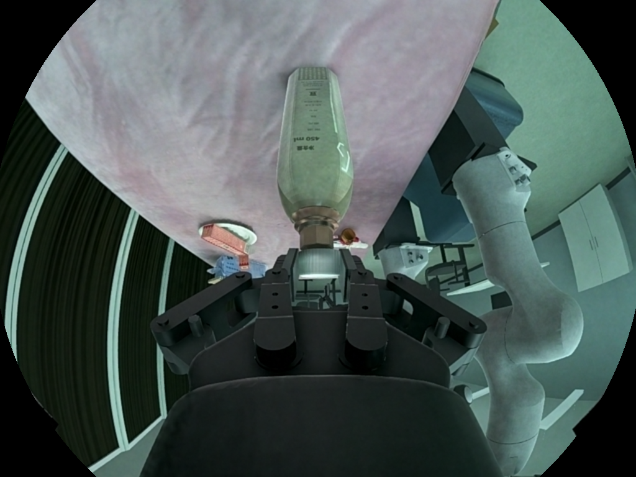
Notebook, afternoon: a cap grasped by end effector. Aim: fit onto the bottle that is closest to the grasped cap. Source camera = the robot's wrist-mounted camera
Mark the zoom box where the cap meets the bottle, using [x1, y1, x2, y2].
[280, 210, 380, 310]
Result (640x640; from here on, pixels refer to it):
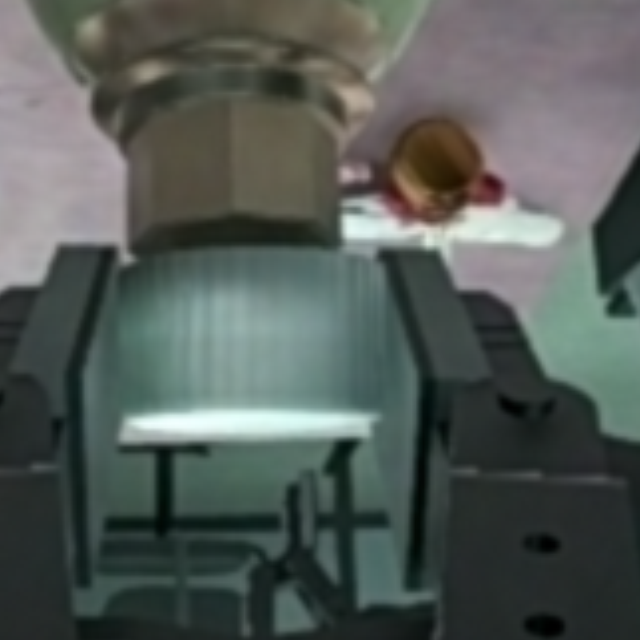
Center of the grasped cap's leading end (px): (251, 271)
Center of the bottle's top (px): (235, 249)
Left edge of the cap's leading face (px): (117, 272)
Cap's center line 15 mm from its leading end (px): (253, 411)
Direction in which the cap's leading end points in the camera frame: [-0.01, -0.97, 0.23]
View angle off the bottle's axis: 70°
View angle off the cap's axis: 80°
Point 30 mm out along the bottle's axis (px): (242, 526)
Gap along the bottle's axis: 2.6 mm
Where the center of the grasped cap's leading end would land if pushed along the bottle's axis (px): (250, 248)
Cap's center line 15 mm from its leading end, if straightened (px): (255, 407)

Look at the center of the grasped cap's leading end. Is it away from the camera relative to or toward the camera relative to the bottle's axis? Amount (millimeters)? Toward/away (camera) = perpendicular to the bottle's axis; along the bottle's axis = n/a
Toward, 0.3 mm

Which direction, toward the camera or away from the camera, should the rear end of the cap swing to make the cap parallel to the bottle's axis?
Toward
